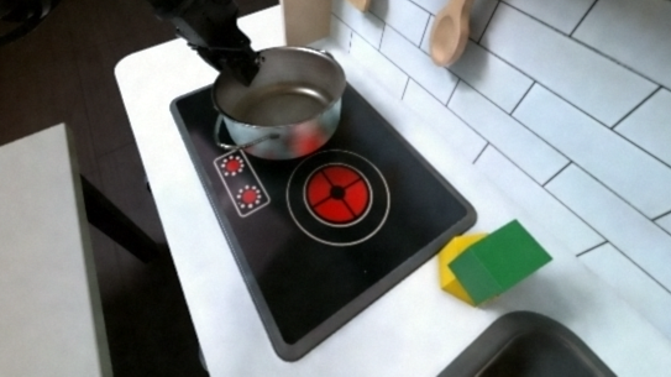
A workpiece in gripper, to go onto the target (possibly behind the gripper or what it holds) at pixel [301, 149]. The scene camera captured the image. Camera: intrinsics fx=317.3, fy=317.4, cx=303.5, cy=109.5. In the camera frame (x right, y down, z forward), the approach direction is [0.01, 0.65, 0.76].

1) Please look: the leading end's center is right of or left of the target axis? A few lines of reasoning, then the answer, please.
Leading end at (285, 121), target at (301, 149)
Gap along the axis ≈ 11.4 mm
Pushed straight on, it lands at (285, 128)
Its miss has a component of 14.1 px left
Scale that way ≈ 0.99 px/mm
Offset = 14.1 / 0.99 = 14.2 mm
Final answer: Left

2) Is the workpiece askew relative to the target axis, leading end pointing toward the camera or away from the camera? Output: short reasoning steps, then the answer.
Leading end at (285, 121)
50 mm back along its center line: (278, 82)
If it were straight, that would be at (281, 86)
The difference has a component of 5.3 px away from the camera
At about 0.78 px/mm, that's 5.3 / 0.78 = 6.8 mm
Its top leans asin(6.8 / 50) = 8° that way, so its leading end points toward the camera
Final answer: Toward

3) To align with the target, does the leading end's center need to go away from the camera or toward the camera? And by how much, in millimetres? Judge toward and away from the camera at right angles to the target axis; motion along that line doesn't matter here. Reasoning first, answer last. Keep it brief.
Leading end at (285, 121), target at (301, 149)
Gap along the axis ≈ 11.4 mm
Pushed straight on, it lands at (285, 128)
Its miss has a component of 21.3 px away from the camera
Scale that way ≈ 0.81 px/mm
Offset = 21.3 / 0.81 = 26.3 mm
Final answer: Toward, 26.3 mm

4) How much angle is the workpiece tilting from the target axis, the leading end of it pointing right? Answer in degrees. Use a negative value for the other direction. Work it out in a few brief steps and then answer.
Leading end at (285, 121)
50 mm back along its center line: (278, 82)
If it were straight, that would be at (281, 86)
The difference has a component of 2.9 px left
At about 1.12 px/mm, that's 2.9 / 1.12 = 2.6 mm
Its top leans asin(2.6 / 50) = 3° that way, so its leading end points right
Final answer: +3

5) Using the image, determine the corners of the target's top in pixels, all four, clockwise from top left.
(173, 101), (308, 48), (471, 212), (287, 349)

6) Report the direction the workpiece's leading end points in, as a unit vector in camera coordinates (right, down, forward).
[0.08, 0.74, 0.66]

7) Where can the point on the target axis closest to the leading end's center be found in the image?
(300, 142)
